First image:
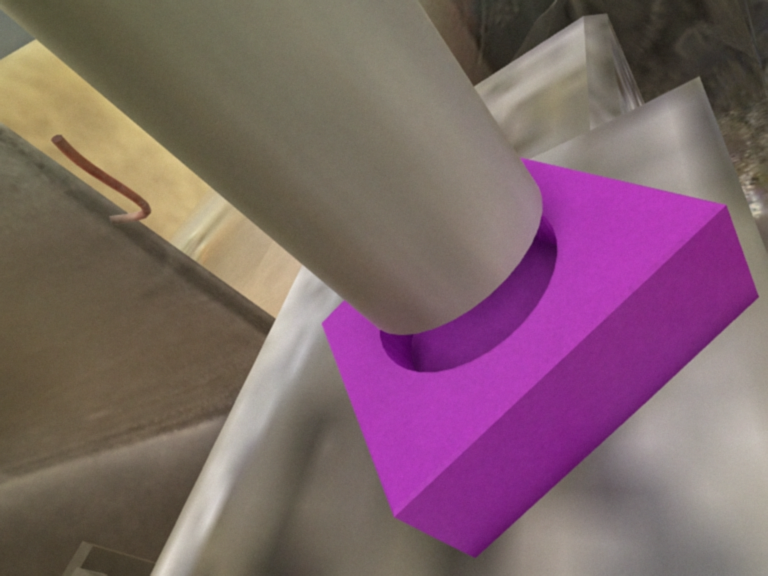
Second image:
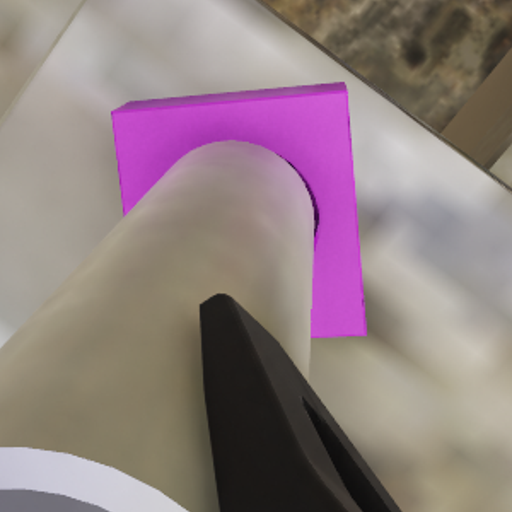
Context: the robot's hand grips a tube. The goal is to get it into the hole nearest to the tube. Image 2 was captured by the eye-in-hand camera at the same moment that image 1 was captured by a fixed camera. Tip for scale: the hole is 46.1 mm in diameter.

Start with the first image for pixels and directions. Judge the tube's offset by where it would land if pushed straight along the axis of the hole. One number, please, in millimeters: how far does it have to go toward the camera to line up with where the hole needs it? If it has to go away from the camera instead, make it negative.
+1.0 mm

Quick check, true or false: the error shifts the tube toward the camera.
False

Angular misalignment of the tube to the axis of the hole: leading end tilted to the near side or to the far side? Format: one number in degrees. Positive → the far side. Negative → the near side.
0
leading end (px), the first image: x=442, y=246
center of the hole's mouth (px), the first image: x=456, y=281
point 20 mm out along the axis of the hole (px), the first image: x=402, y=223
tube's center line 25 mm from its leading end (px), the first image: x=366, y=162
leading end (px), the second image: x=232, y=220
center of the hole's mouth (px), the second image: x=238, y=222
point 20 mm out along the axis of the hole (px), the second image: x=232, y=241
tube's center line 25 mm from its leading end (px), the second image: x=221, y=245
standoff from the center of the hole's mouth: 0.88 cm
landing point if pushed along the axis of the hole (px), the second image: x=235, y=213
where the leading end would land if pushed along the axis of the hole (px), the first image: x=464, y=271

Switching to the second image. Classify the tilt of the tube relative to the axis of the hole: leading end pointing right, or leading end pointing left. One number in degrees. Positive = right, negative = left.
1

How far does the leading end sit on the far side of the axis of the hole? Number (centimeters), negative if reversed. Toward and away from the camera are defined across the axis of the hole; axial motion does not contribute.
-0.23

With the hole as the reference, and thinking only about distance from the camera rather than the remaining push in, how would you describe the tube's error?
Closer to the camera than the target
